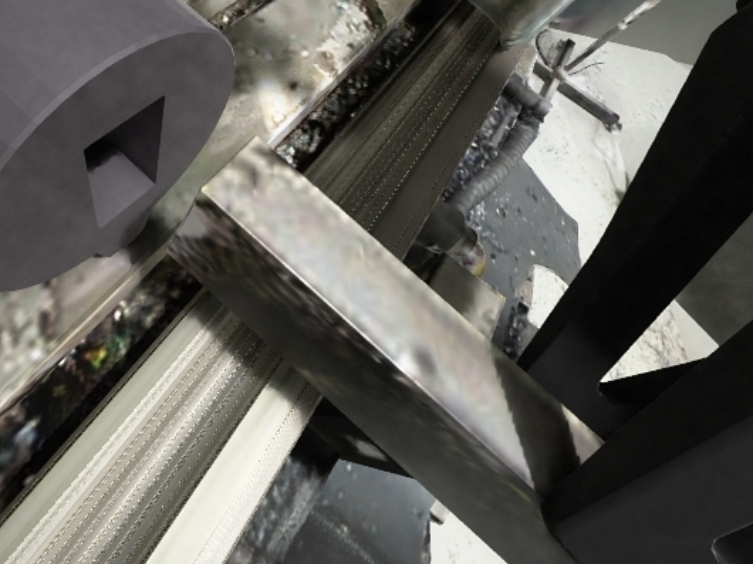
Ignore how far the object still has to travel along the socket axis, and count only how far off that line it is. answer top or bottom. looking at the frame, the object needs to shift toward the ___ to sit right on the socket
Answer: bottom
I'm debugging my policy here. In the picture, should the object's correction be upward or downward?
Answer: Downward
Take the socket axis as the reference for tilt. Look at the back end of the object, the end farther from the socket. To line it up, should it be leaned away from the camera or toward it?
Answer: Toward it
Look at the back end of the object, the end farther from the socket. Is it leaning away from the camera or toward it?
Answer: Away
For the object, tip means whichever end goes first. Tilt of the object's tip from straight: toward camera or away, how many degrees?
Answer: Toward, 6°
